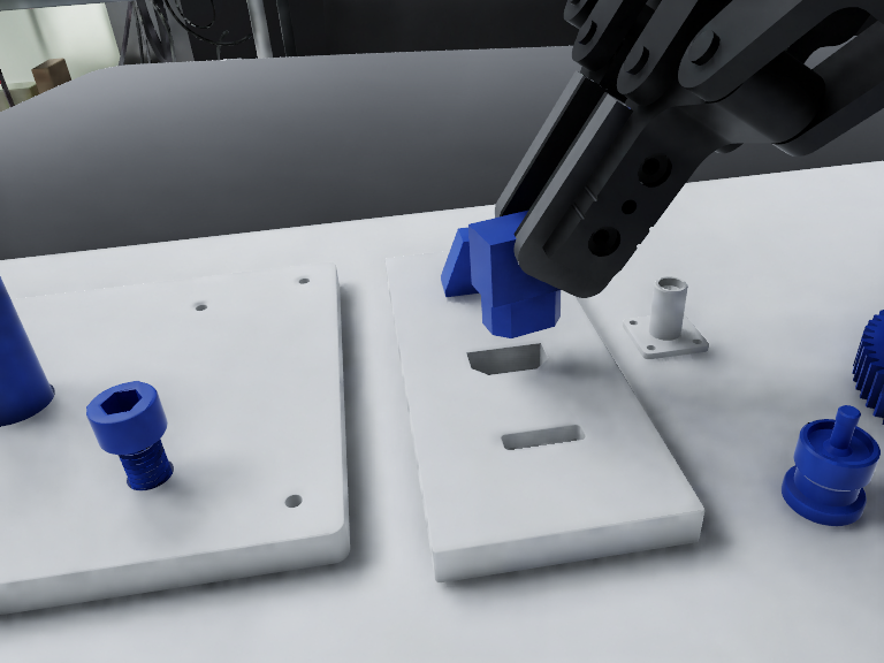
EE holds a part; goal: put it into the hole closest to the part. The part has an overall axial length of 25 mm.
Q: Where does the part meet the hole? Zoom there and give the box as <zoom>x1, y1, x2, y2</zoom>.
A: <zoom>450, 240, 630, 420</zoom>
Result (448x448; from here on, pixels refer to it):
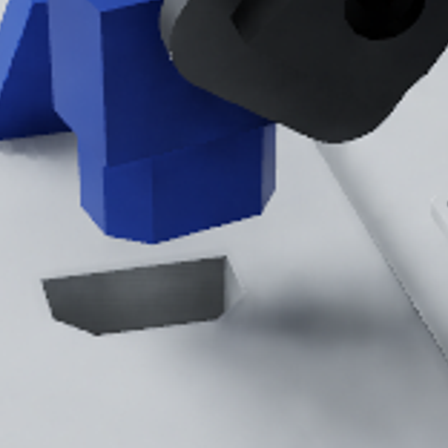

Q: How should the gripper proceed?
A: Move the part 0.4 cm left and 0.1 cm toward the camera. Then guide it straight in.
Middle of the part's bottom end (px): [185, 205]
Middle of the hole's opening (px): [145, 296]
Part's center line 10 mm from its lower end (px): [184, 113]
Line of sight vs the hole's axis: 55°
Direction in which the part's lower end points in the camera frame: [0.07, 0.84, 0.54]
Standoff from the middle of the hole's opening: 1.0 cm
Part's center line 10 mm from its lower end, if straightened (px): [186, 113]
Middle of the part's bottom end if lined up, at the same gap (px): [144, 212]
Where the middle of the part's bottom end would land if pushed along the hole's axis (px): [185, 289]
